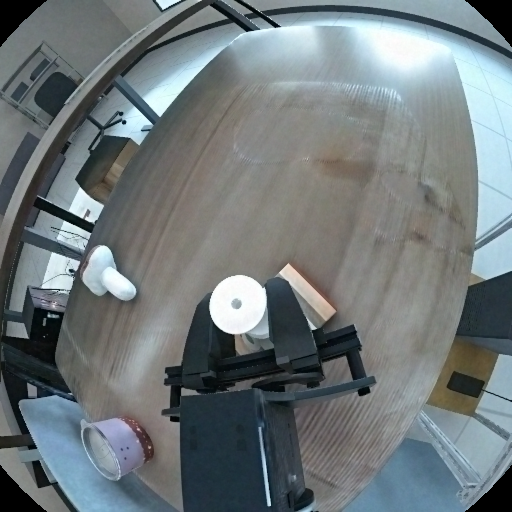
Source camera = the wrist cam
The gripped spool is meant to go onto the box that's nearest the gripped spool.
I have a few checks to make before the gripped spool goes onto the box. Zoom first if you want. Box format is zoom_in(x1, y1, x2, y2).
zoom_in(110, 220, 340, 450)
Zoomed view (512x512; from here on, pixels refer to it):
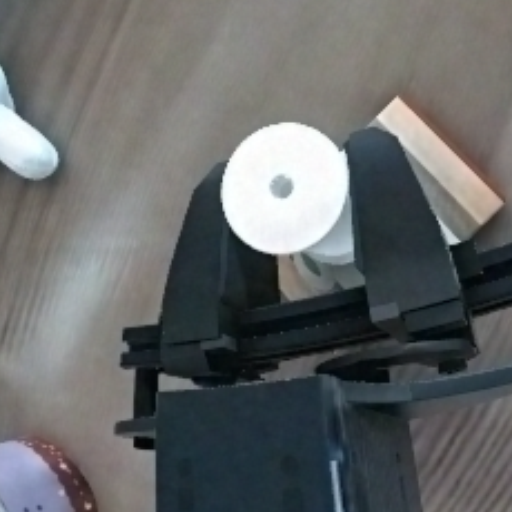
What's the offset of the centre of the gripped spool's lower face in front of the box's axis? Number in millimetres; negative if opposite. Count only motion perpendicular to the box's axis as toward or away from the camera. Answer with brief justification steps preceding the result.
Leading end at (338,215), box at (368,226)
Gap along the axis ≈ 3.8 mm
Pushed straight on, it lands at (341,216)
Its miss has a component of 26.5 px away from the viewer
Scale that way ≈ 3.06 px/mm
Offset = 26.5 / 3.06 = 8.7 mm
So: -8.7
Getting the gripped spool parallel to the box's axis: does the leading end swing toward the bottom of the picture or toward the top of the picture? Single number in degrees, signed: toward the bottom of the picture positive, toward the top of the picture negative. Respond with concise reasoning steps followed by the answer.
Leading end at (338,215)
30 mm back along its center line: (307,200)
If it were straight, that would be at (301,214)
The difference has a component of 13.4 px toward the top of the picture
At about 3.89 px/mm, that's 13.4 / 3.89 = 3.4 mm
Its rear end leans asin(3.4 / 30) = 7° that way, so its leading end points toward the bottom of the picture
So: -7
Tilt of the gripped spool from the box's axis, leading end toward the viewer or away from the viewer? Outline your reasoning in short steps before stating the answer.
Leading end at (338,215)
30 mm back along its center line: (307,200)
If it were straight, that would be at (301,214)
The difference has a component of 5.5 px toward the viewer
At about 3.65 px/mm, that's 5.5 / 3.65 = 1.5 mm
Its rear end leans asin(1.5 / 30) = 3° that way, so its leading end points away from the viewer
So: Away
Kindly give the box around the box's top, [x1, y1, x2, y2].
[243, 91, 508, 356]
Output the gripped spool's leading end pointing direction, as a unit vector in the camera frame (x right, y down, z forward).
[0.28, 0.38, 0.88]
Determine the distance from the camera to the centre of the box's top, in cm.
16.0 cm
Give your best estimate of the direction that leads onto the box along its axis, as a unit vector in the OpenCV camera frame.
[0.33, 0.26, 0.91]
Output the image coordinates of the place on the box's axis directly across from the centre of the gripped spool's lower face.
(364,226)
